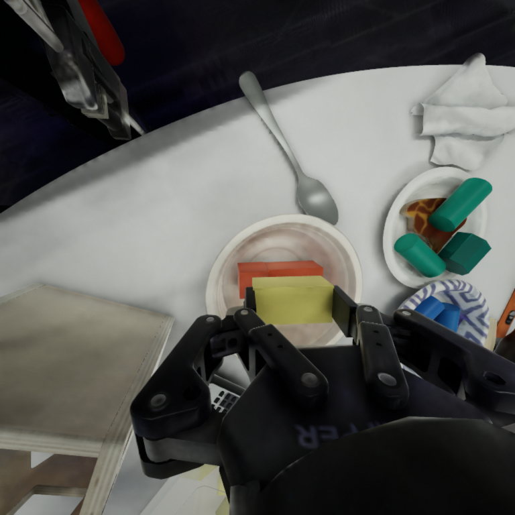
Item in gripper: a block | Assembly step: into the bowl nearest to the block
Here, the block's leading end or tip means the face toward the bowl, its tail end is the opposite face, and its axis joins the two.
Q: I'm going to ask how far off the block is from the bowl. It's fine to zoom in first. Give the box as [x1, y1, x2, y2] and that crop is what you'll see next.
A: [90, 140, 410, 460]
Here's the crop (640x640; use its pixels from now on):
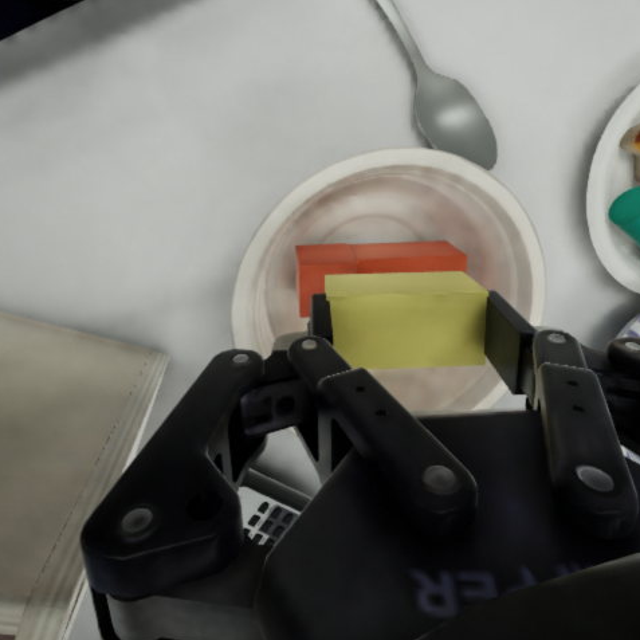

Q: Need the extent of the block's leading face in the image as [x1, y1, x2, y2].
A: [324, 270, 462, 338]

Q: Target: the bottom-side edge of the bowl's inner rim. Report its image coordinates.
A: [394, 442]

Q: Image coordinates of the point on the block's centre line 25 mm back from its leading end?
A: [405, 327]

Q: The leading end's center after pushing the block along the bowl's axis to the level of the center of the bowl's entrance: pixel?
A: [384, 293]

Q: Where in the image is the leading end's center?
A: [393, 305]

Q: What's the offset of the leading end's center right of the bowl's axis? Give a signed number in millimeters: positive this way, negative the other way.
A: -7

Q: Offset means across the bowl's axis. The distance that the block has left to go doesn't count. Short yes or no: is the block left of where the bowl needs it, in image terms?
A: Yes

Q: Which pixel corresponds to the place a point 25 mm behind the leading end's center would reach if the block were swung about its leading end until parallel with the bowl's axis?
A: [413, 329]

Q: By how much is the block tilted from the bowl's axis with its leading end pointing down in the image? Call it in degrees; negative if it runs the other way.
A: 2

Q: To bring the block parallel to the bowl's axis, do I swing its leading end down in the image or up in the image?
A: Up

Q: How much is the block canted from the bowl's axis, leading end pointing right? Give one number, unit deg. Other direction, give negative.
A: 7

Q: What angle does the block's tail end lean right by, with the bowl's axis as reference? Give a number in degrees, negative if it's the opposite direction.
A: -7

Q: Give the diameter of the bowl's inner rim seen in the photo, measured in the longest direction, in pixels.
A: 295 px

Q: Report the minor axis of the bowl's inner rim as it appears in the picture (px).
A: 264 px

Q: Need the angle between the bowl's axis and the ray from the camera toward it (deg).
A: 29°

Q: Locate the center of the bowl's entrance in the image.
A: [398, 313]

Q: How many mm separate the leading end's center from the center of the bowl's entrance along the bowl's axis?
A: 14 mm

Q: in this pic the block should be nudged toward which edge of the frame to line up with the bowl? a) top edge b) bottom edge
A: b

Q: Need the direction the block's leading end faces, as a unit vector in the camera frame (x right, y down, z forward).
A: [-0.05, -0.18, 0.98]

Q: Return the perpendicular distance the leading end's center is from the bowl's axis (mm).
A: 13 mm
